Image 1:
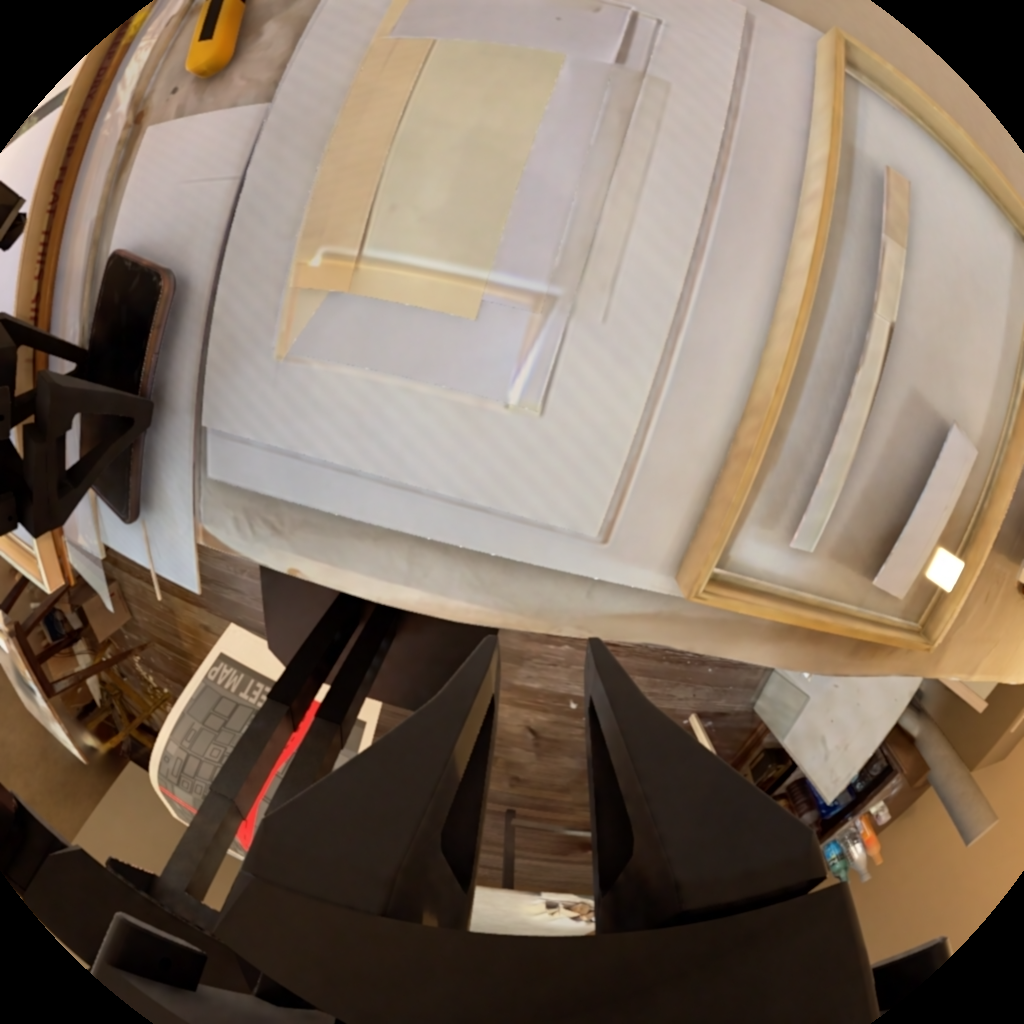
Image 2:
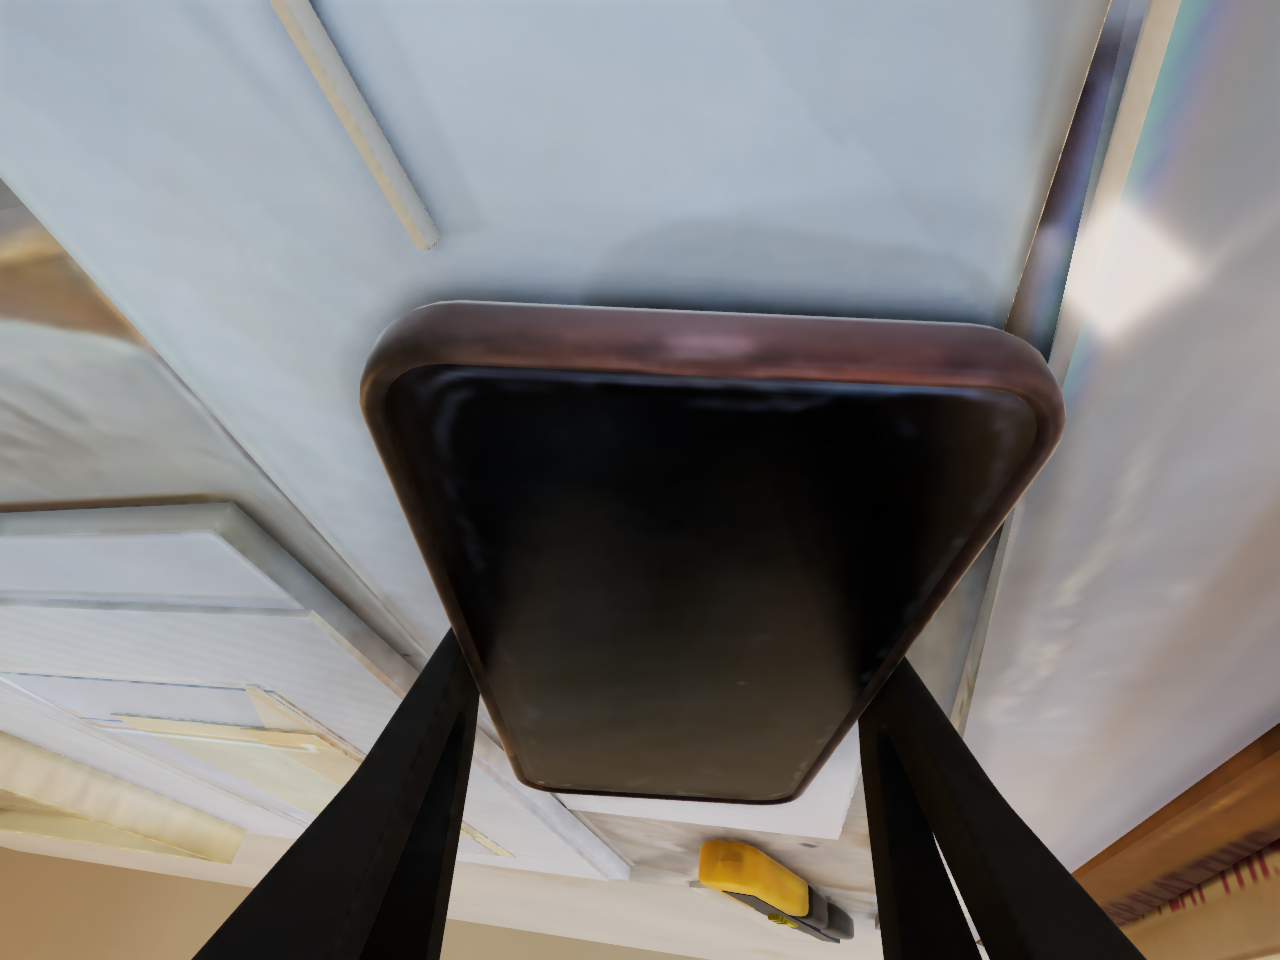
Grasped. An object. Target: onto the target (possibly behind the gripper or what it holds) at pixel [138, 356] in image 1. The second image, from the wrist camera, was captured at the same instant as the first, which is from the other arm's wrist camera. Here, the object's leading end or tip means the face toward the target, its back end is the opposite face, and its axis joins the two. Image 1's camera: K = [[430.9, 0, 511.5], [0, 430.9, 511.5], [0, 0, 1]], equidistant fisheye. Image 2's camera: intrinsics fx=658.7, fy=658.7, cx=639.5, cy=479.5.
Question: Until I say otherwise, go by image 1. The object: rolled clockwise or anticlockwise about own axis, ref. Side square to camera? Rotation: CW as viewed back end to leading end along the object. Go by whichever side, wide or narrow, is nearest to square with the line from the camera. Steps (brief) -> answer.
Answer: Across its leading end, its midline runs from (112, 497) to (149, 258)
Square to the camera, that would run from (138, 512) to (121, 261)
So it's rolled about 26° clockwise
=> clockwise
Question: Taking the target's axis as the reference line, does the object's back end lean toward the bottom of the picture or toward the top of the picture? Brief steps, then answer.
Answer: Leading end at (120, 388)
10 mm back along its center line: (106, 391)
If it were straight, that would be at (107, 391)
The difference has a component of 0.5 px toward the top of the picture
At about 1.77 px/mm, that's 0.5 / 1.77 = 0.3 mm
Its back end leans asin(0.3 / 10) = 2° that way, so its leading end points toward the bottom of the picture
=> up
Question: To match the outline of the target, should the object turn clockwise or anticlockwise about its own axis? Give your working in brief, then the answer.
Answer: Across its leading end, its midline runs from (112, 497) to (149, 258)
Matched to the target, that would run from (122, 506) to (137, 256)
So it's rolled about 11° clockwise
=> anticlockwise
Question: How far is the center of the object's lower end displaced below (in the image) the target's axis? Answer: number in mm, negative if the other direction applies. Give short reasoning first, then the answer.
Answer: Leading end at (120, 388), target at (138, 356)
Gap along the axis ≈ 4.9 mm
Pushed straight on, it lands at (126, 387)
Its miss has a component of 27.8 px toward the bottom of the picture
Scale that way ≈ 1.73 px/mm
Offset = 27.8 / 1.73 = 16.1 mm
=> 16.1
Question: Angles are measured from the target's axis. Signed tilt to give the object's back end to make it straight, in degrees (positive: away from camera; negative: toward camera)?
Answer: -5°
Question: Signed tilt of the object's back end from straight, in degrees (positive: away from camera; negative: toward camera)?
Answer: +5°
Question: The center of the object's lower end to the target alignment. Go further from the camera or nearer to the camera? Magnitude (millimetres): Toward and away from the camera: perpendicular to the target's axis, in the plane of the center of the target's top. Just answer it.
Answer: nearer, 14.6 mm
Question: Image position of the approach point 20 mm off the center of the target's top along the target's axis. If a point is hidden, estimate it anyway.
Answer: (111, 361)
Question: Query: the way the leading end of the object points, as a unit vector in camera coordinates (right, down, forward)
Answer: [0.15, -0.33, 0.93]
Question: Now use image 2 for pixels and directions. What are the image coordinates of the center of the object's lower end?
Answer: (673, 640)
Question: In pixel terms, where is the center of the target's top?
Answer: (641, 658)
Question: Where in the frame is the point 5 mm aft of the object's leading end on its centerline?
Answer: (672, 665)
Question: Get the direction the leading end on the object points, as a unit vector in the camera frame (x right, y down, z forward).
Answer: [0.05, -0.76, 0.64]
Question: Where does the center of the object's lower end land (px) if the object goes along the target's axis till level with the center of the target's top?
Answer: (675, 617)
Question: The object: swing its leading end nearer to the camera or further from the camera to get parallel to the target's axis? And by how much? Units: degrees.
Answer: nearer, 1°
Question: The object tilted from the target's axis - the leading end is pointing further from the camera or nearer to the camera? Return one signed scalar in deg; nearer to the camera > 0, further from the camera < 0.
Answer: -1
